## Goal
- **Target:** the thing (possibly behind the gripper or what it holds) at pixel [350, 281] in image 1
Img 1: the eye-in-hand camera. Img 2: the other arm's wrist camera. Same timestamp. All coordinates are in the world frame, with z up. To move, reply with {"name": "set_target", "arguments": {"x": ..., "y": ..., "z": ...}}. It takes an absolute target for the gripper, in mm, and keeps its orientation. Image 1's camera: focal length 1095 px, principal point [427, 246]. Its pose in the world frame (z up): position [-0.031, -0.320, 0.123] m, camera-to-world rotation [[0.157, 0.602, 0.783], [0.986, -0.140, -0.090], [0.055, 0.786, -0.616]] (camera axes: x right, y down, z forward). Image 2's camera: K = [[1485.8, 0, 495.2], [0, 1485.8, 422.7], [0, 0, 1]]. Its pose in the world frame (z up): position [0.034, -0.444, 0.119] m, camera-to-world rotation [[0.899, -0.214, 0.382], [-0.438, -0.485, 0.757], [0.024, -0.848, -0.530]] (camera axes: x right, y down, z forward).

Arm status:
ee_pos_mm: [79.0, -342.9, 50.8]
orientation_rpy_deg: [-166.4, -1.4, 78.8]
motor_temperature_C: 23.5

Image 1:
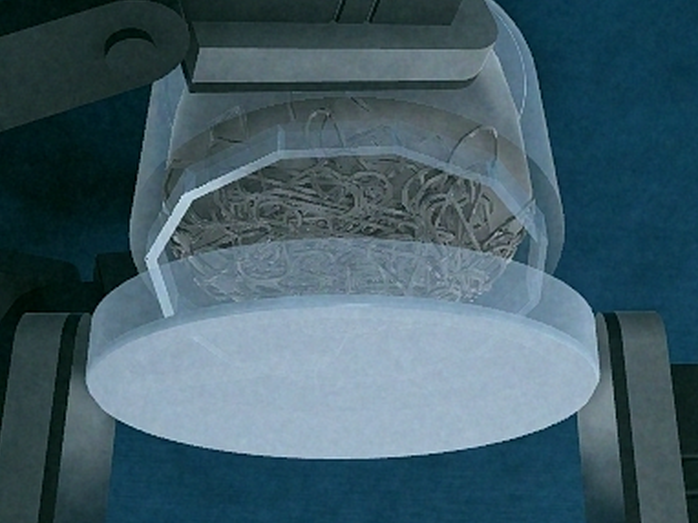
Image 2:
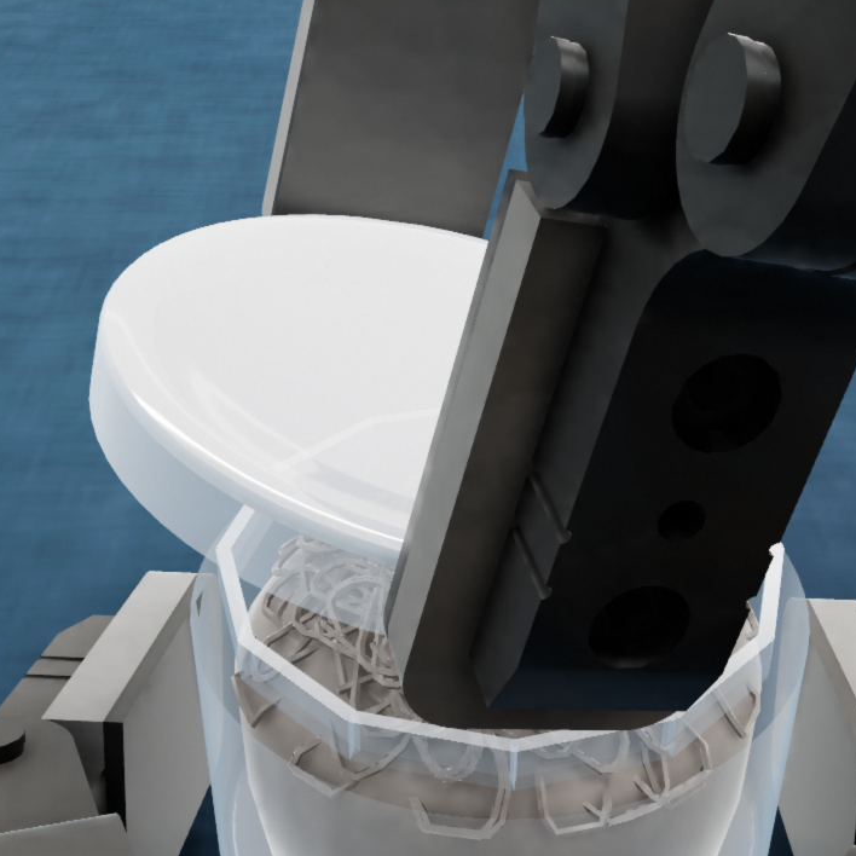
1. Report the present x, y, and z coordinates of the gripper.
[79.0, -342.9, 50.8]
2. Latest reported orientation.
[-166.4, -1.4, 78.8]
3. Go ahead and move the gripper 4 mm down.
{"name": "set_target", "arguments": {"x": 79.0, "y": -342.9, "z": 46.8}}
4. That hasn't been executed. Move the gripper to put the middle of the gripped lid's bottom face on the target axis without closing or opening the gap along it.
{"name": "set_target", "arguments": {"x": 85.2, "y": -343.7, "z": 50.8}}
